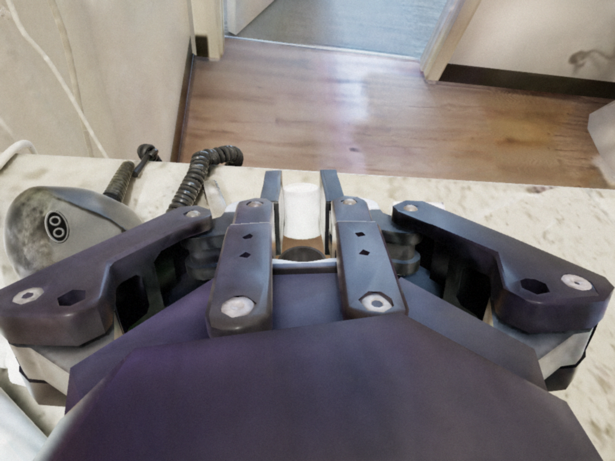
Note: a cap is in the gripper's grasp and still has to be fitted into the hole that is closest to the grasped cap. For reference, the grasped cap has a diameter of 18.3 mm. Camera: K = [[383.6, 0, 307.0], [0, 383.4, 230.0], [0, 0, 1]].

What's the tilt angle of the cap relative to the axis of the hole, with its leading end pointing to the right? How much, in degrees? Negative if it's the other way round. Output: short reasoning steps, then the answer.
Leading end at (302, 231)
10 mm back along its center line: (301, 209)
If it were straight, that would be at (301, 212)
The difference has a component of 0.1 px to the left
At about 2.42 px/mm, that's 0.1 / 2.42 = 0.0 mm
Its rear end leans asin(0.0 / 10) = 0° that way
Answer: 0
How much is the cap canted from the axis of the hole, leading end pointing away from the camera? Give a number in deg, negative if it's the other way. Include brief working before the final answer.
If it were straight, the cap would be seen about 51° from end-on
It's seen about 66° from end-on
Its rear end leans 66 - 51 = 15° further from the camera, so its leading end points nearer to the camera
Answer: -15
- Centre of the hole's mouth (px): (302, 262)
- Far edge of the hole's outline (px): (301, 247)
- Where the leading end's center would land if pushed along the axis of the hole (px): (302, 262)
